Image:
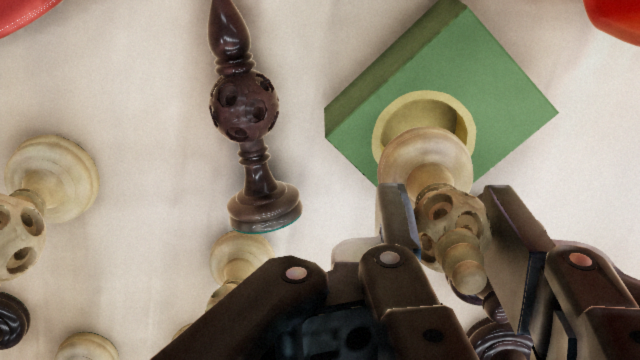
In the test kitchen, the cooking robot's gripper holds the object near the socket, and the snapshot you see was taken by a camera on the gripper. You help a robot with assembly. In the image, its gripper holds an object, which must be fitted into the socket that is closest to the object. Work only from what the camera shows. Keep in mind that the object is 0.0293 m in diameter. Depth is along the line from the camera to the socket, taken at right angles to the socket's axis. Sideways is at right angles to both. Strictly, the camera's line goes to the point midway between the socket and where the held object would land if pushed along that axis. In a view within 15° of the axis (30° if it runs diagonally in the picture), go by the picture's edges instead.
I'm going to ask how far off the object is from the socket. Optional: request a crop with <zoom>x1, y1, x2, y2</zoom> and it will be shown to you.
<zoom>290, 40, 560, 310</zoom>
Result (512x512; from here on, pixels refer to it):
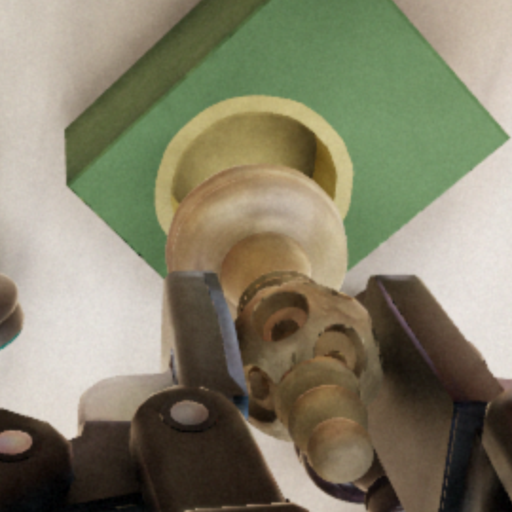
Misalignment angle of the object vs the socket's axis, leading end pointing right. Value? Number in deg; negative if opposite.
0.2
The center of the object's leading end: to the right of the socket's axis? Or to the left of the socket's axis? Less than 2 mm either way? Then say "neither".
left
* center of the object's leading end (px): (253, 244)
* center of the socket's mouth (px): (253, 190)
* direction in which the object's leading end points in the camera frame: [0.00, -0.40, 0.91]
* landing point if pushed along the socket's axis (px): (233, 196)
